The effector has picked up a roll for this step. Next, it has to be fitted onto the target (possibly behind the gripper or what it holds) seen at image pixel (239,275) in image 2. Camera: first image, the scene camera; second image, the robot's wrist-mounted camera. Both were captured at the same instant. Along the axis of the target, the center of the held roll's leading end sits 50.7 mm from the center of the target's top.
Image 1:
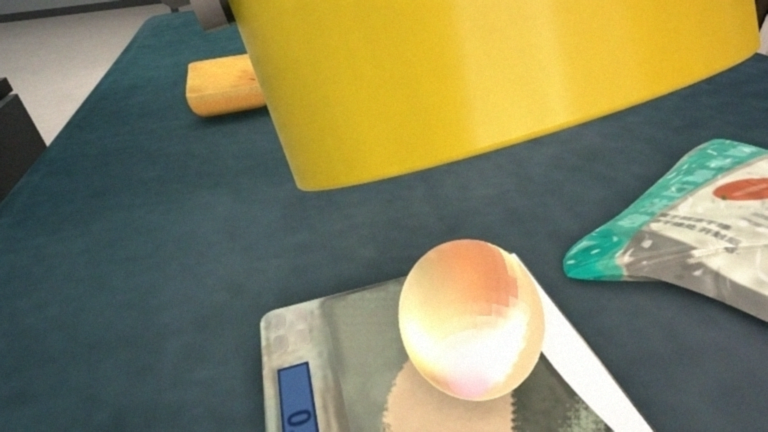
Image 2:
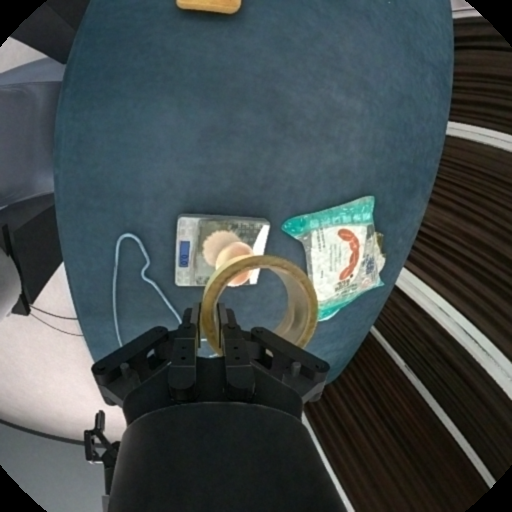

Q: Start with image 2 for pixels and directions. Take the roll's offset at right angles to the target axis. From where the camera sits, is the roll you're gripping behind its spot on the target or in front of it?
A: Behind
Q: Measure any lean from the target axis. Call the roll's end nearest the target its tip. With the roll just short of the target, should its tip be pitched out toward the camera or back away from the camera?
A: Out toward the camera
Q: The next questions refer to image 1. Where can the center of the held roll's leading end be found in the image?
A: x=494, y=121
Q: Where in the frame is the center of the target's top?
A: x=472, y=265
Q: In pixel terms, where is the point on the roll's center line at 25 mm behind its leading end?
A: x=467, y=18
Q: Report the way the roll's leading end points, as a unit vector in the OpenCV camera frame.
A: [0.31, 0.93, 0.20]
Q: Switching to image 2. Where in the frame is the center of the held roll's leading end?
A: x=251, y=303
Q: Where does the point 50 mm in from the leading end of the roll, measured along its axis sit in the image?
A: x=263, y=316
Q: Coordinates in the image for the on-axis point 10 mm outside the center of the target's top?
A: x=241, y=279
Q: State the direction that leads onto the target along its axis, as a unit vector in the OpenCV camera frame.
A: [-0.29, -0.46, 0.84]
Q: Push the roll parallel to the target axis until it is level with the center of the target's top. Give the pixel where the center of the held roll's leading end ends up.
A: x=240, y=277
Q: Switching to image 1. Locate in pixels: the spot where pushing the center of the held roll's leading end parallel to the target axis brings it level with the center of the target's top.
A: x=481, y=270
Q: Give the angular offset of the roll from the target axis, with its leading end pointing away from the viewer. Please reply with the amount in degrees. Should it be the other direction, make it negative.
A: -20
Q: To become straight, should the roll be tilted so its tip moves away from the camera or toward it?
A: It should be tilted so its tip moves away from the camera.
